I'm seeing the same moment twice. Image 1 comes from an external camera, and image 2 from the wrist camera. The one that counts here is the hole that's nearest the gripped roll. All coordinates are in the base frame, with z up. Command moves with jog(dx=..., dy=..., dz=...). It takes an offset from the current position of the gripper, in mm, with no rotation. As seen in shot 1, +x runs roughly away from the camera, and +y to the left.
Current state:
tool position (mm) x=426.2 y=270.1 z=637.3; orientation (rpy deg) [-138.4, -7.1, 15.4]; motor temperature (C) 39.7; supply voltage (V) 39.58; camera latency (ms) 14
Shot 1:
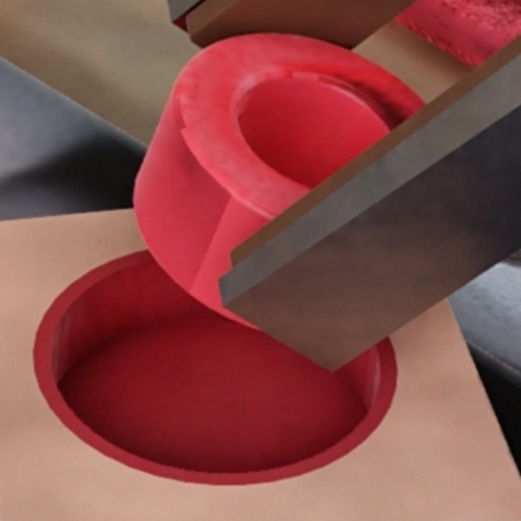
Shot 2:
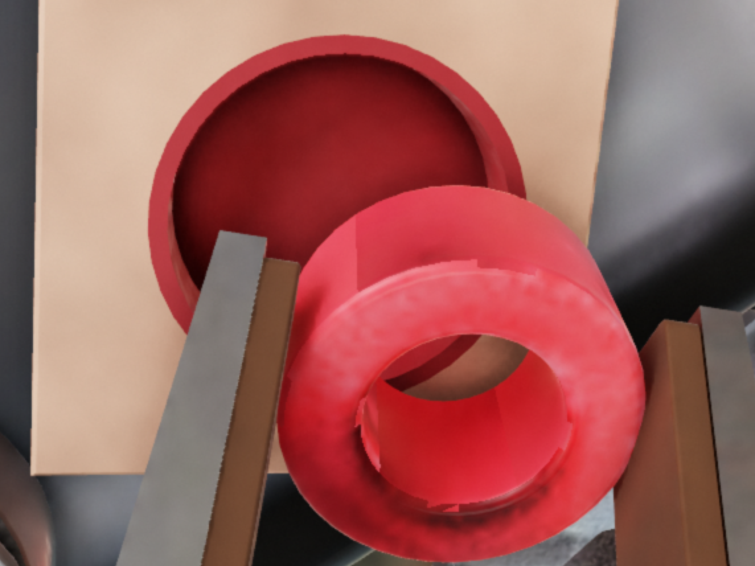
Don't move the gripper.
jog(dx=0.0, dy=0.0, dz=0.0)
